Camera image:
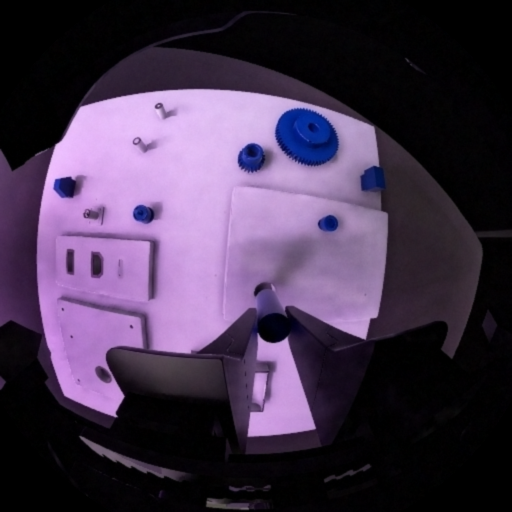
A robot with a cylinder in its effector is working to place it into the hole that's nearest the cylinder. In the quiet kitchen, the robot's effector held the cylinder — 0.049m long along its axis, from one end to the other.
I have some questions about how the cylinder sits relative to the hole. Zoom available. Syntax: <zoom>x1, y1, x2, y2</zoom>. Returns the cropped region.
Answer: <zoom>220, 260, 320, 360</zoom>
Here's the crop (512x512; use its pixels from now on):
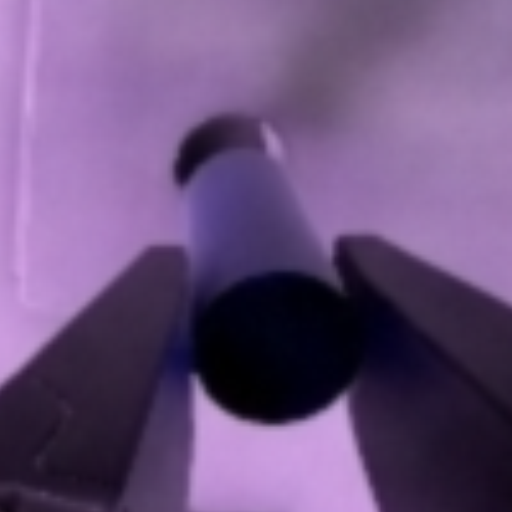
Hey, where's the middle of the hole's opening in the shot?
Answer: (230,168)
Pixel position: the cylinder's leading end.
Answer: (241,203)
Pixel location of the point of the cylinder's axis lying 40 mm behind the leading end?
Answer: (268,312)
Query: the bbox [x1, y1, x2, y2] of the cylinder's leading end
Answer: [183, 147, 298, 258]
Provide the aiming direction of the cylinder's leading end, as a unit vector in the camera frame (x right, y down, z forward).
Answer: [-0.01, -0.06, 1.00]
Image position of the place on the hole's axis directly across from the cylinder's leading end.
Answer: (251,195)
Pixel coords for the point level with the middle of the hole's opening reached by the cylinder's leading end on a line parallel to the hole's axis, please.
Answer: (221,175)
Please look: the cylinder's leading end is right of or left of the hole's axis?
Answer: left
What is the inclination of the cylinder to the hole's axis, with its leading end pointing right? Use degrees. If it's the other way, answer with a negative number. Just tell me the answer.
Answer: 6.5
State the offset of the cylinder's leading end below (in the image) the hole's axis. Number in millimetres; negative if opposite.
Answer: 1.1
